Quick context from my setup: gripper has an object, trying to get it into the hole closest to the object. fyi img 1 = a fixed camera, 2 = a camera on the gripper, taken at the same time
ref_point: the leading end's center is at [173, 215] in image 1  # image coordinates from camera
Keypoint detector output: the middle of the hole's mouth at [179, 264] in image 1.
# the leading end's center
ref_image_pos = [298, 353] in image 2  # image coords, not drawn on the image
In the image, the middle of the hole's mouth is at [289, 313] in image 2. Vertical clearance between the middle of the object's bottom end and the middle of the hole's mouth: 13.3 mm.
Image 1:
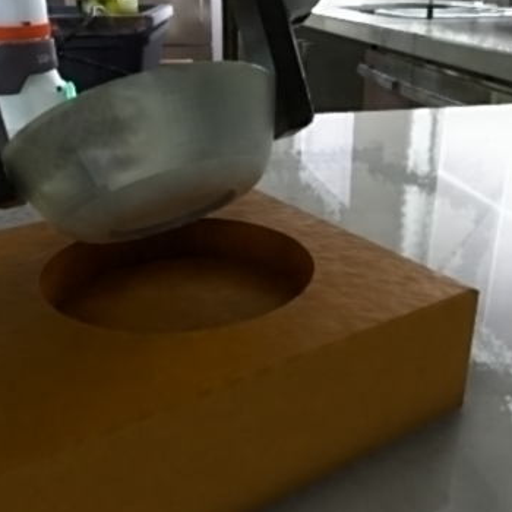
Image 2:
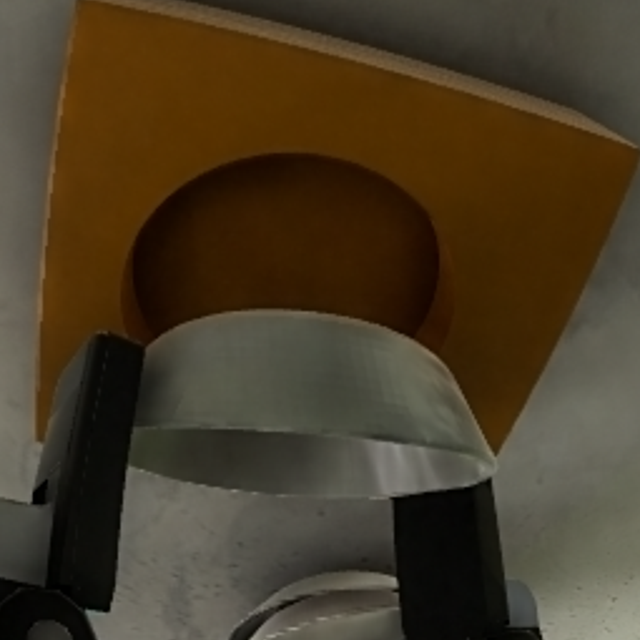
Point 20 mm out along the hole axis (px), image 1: [175, 188]
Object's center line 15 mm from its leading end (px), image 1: [153, 158]
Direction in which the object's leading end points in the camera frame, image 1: [0.34, 0.93, -0.10]
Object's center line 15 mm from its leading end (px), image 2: [292, 433]
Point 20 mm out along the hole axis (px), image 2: [295, 374]
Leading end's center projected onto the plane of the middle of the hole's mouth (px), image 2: [294, 314]
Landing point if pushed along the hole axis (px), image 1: [176, 265]
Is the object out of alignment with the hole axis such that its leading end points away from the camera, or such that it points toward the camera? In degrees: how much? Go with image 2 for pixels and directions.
Toward, 34°
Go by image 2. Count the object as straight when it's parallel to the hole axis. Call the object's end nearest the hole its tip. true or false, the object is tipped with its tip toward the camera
true
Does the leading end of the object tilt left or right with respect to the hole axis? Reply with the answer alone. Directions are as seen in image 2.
Right
